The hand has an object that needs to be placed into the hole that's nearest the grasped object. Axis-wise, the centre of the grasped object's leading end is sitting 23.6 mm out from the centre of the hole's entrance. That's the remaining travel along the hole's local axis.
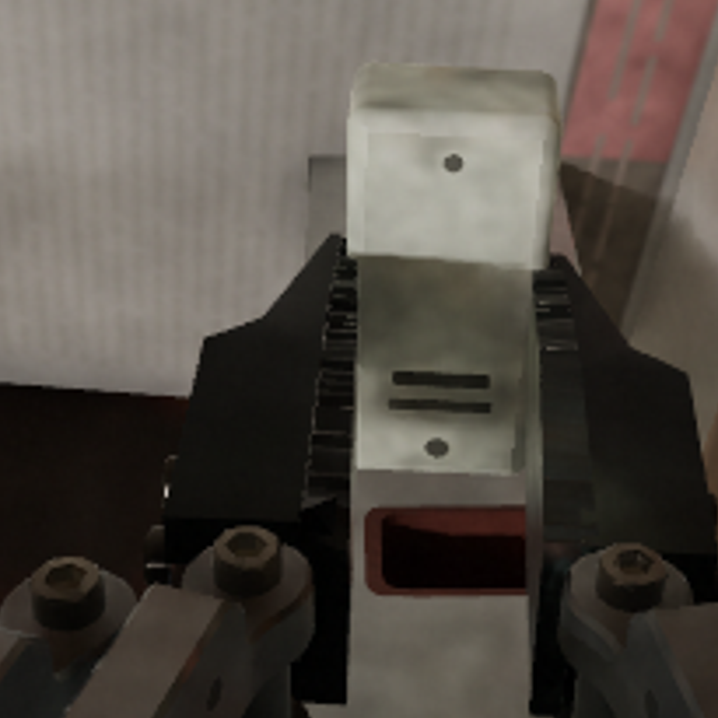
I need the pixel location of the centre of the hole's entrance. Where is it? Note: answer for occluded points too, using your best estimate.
[467, 549]
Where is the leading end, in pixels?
[436, 443]
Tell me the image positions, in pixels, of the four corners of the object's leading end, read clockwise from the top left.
[351, 407], [522, 415], [525, 482], [345, 474]
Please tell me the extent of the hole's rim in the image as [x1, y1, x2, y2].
[380, 512, 558, 589]
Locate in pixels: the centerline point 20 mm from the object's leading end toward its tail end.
[444, 310]
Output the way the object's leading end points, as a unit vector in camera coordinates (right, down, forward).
[-0.04, 0.77, 0.64]
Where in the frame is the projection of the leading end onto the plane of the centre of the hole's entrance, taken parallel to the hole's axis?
[429, 579]
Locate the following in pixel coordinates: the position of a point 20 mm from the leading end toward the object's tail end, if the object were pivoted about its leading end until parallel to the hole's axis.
[442, 311]
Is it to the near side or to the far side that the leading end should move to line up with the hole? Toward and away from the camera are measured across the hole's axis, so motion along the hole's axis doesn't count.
far side
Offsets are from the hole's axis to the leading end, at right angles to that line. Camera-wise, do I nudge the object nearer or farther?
farther
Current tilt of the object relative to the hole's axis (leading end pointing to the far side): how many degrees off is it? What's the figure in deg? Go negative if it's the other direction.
-1
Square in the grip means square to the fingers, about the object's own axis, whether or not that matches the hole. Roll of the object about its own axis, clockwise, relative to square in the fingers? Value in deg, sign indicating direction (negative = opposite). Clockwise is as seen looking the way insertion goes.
-1
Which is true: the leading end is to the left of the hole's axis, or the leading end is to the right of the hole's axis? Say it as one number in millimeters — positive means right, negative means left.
-4.8
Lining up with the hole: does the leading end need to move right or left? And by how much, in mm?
4.8 mm right
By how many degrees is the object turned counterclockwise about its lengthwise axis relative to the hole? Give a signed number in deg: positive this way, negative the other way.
-4
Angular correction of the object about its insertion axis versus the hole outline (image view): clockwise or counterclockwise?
counterclockwise
